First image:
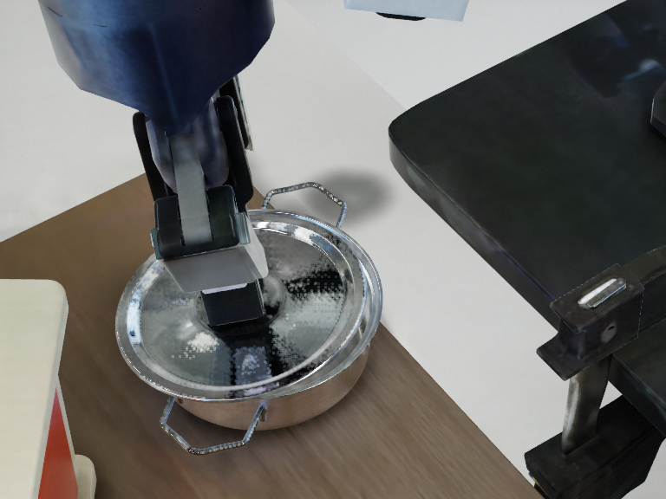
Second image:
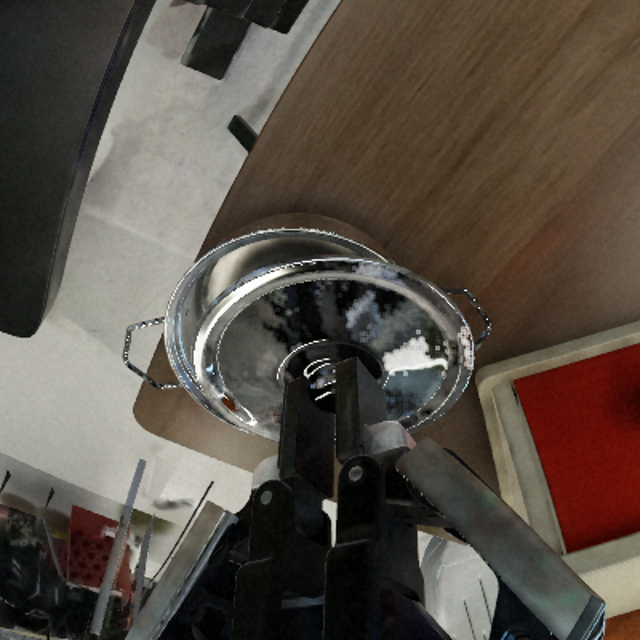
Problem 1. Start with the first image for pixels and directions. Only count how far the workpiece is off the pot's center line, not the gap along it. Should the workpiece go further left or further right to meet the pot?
right

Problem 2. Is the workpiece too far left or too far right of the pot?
left

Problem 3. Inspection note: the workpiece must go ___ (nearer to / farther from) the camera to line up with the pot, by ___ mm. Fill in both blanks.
Farther from, 12.0 mm

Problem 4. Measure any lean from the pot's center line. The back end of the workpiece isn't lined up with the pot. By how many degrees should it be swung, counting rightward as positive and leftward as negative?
+7.0°

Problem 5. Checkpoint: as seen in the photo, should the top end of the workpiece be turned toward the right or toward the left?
right

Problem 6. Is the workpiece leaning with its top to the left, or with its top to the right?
Top to the left

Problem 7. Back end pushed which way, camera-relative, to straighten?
Toward the camera.

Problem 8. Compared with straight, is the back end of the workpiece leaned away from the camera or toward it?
Away from the camera
